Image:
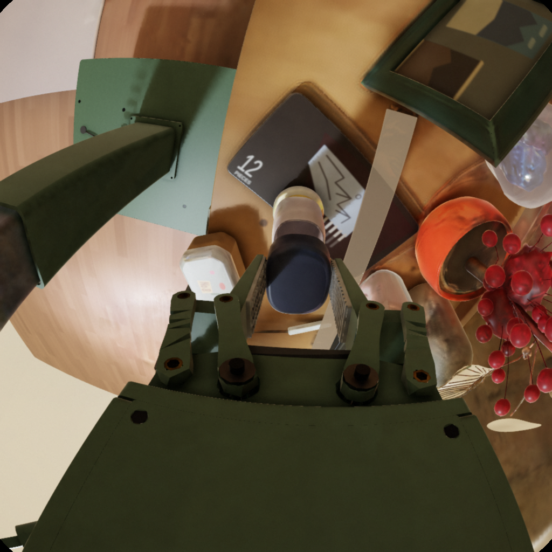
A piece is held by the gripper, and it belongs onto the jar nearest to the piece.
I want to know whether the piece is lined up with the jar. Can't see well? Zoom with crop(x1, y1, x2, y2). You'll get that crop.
crop(230, 190, 360, 320)
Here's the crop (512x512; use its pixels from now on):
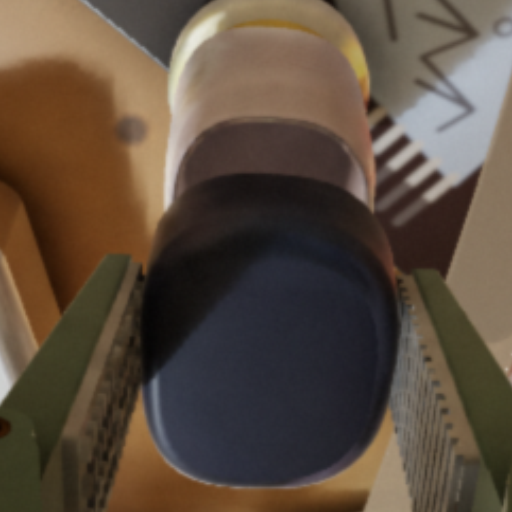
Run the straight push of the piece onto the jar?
No. Shift the piece 4.2 mm toward the viewer. Then push it straight on.
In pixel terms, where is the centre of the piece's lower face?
(269, 316)
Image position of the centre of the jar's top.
(269, 238)
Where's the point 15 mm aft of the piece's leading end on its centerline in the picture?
(269, 369)
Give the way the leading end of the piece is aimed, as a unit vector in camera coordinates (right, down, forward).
[0.07, -0.63, 0.77]
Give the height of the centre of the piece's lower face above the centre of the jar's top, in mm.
19.8 mm
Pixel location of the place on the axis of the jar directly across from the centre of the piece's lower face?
(270, 297)
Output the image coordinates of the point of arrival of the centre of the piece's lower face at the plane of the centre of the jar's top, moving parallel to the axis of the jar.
(268, 256)
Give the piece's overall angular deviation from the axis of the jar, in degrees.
1°
